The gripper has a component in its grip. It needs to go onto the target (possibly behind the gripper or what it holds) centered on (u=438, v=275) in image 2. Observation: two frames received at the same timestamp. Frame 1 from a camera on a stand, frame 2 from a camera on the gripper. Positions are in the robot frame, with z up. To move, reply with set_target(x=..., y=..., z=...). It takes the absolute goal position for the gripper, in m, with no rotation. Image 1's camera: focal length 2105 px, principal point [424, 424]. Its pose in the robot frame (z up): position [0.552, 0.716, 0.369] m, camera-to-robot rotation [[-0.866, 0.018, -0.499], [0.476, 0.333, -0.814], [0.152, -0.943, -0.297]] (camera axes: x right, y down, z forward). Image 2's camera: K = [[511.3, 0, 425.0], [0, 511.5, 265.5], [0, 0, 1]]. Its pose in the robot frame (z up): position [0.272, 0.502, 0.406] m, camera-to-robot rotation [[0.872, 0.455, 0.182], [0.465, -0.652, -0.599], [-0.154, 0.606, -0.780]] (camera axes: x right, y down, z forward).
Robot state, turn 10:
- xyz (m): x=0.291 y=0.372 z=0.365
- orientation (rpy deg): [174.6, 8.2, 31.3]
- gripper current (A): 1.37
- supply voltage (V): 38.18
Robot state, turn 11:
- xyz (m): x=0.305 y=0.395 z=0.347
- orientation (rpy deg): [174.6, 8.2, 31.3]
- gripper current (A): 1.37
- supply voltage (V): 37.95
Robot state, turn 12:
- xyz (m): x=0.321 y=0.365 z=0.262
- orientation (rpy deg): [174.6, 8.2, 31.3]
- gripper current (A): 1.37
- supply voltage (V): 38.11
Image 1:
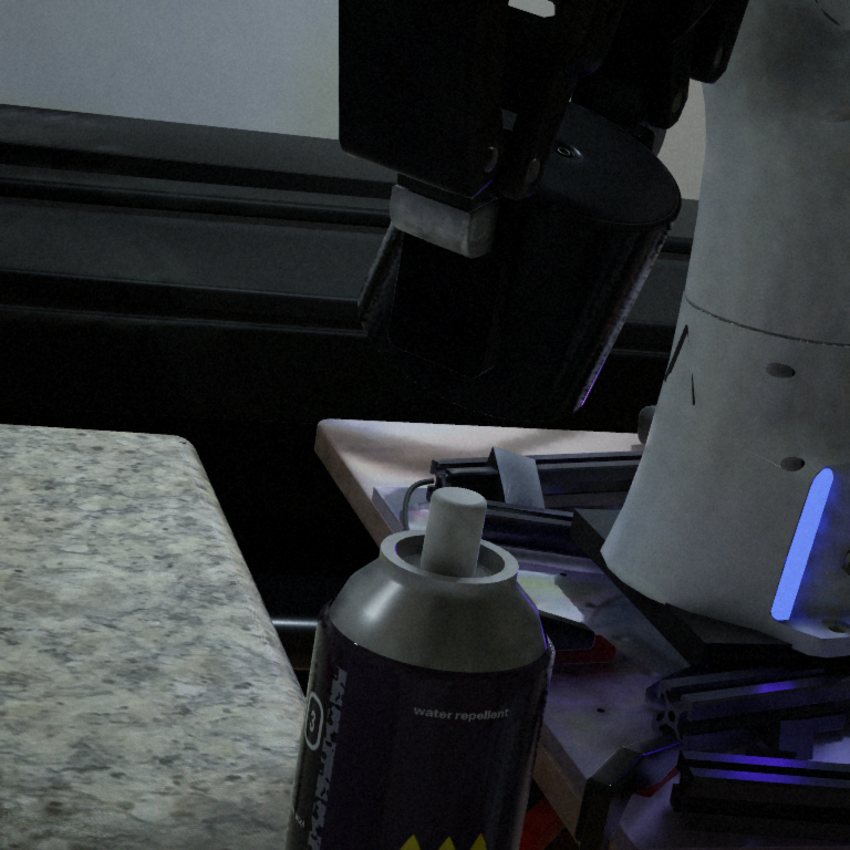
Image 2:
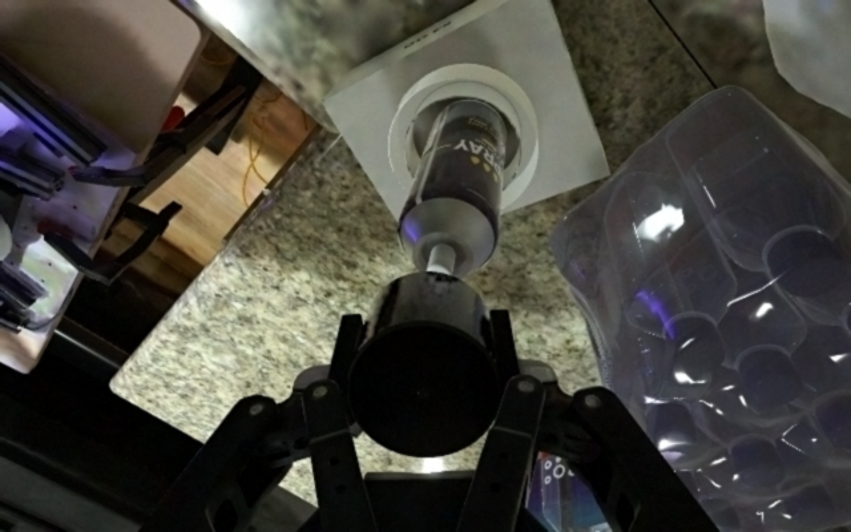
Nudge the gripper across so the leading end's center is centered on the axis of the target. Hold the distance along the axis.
set_target(x=0.320, y=0.367, z=0.262)

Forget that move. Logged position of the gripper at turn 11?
x=0.305 y=0.395 z=0.347

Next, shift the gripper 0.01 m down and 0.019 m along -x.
set_target(x=0.302, y=0.365, z=0.252)
